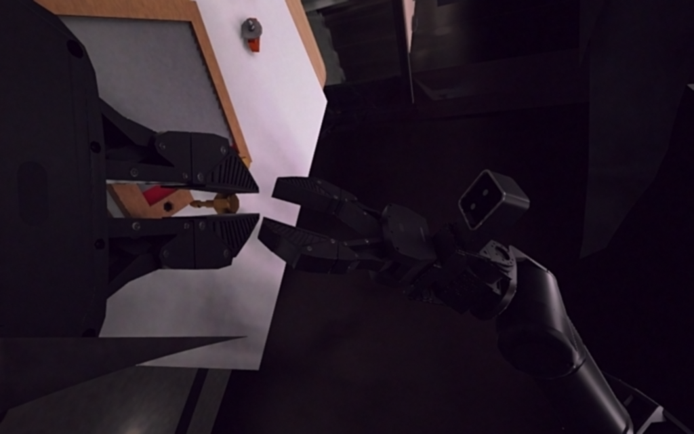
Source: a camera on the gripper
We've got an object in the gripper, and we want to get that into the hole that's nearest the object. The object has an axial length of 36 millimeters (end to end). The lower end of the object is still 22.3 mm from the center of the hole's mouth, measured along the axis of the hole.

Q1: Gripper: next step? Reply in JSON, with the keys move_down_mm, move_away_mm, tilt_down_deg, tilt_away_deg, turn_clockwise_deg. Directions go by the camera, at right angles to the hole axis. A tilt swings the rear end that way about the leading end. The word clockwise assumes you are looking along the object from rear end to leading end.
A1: {"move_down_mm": 2.0, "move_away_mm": 0.3, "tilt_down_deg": 0, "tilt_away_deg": -8, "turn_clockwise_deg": 0}
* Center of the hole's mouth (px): (168, 207)
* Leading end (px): (190, 204)
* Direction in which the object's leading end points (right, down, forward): [-0.98, 0.01, 0.18]
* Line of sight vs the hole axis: 39°
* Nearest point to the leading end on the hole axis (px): (190, 206)
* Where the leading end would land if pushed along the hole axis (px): (168, 204)
